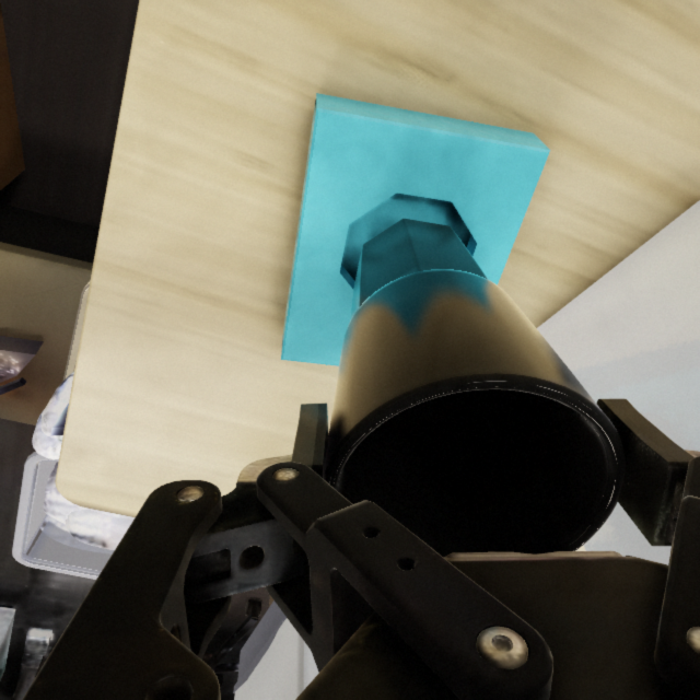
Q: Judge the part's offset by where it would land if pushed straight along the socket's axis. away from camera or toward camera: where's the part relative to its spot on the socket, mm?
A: away from camera, 7 mm
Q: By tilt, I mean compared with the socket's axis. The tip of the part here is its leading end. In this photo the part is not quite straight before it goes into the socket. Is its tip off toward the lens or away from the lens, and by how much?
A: Away from the lens, 4°
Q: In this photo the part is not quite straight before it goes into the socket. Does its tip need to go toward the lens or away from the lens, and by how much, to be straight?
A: Toward the lens, 4°
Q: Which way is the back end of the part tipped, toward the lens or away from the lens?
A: Toward the lens
